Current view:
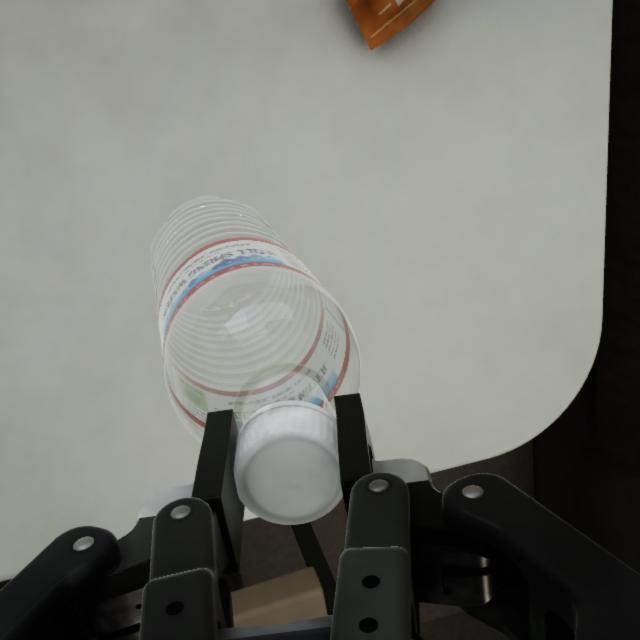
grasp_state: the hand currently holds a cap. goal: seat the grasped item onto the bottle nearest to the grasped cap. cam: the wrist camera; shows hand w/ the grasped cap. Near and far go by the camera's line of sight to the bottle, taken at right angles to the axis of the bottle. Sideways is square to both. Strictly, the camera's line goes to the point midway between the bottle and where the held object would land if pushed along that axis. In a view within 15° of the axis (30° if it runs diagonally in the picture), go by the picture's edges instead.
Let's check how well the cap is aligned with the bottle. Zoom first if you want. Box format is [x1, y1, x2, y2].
[190, 350, 390, 550]
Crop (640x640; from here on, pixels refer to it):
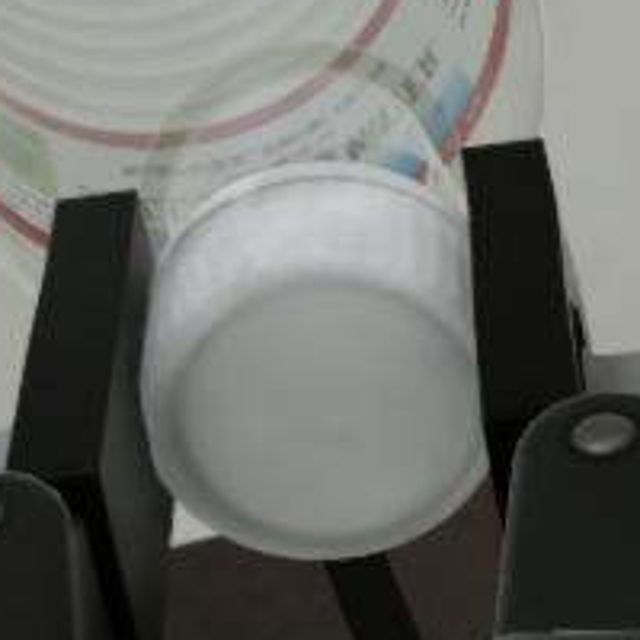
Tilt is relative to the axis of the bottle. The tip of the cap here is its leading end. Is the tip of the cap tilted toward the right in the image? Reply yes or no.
yes
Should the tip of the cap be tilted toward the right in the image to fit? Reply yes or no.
no
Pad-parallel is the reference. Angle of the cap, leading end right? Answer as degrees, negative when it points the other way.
0
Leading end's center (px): [324, 313]
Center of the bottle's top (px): [305, 202]
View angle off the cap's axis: 32 deg
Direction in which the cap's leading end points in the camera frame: [-0.02, -0.38, 0.92]
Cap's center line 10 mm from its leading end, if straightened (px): [352, 377]
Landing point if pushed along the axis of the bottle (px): [280, 210]
